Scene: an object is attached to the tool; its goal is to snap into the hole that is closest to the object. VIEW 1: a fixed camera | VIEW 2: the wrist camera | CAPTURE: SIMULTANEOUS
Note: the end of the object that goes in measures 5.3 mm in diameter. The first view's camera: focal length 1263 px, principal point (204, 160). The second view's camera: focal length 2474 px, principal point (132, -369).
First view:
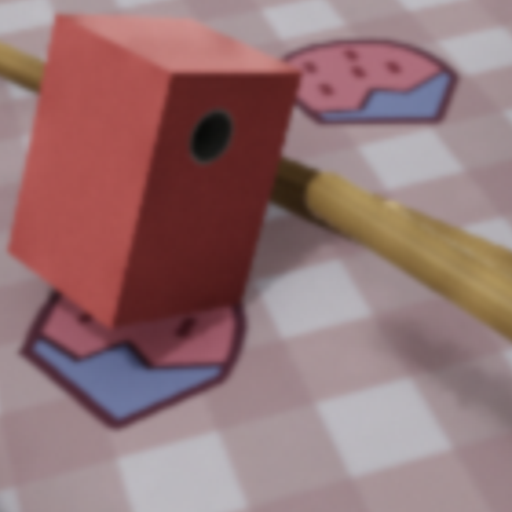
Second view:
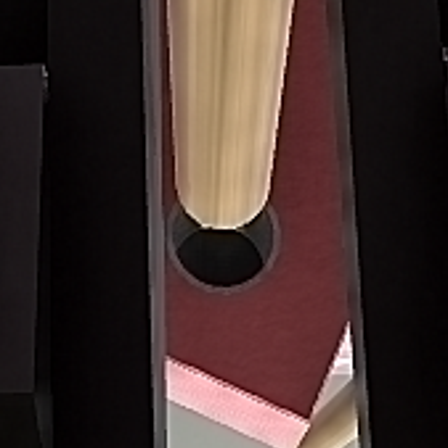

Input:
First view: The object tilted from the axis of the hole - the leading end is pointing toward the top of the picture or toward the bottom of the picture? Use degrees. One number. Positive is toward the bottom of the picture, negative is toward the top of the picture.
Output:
-3
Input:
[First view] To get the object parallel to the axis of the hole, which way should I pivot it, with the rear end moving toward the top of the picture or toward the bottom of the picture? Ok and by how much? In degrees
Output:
Up, 3°
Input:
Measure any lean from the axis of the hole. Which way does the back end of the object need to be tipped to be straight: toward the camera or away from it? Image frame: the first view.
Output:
The back end needs to be tipped toward the camera.
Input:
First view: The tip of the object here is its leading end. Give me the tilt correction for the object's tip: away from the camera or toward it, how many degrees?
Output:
Away from the camera, 4°
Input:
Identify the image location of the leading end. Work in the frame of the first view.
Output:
(316, 188)
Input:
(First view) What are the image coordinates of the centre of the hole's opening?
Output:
(211, 136)
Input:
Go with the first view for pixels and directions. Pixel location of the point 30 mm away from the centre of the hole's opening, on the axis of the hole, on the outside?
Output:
(400, 239)
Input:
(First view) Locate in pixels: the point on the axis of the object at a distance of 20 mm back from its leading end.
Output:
(458, 276)
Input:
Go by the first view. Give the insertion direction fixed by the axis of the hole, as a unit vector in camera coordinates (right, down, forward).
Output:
[-0.66, -0.37, 0.65]
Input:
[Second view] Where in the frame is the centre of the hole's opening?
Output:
(223, 235)
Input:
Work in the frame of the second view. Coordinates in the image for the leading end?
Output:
(222, 189)
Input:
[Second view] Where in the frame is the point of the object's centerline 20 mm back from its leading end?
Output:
(226, 81)
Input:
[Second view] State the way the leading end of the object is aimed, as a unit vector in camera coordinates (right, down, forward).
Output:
[0.02, 0.47, 0.88]
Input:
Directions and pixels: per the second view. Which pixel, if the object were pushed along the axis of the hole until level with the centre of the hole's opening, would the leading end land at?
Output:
(216, 240)
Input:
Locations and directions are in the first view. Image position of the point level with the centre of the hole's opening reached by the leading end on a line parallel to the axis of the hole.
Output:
(214, 133)
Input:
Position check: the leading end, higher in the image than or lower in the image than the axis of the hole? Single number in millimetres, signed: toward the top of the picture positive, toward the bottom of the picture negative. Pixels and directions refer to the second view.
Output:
-0.3
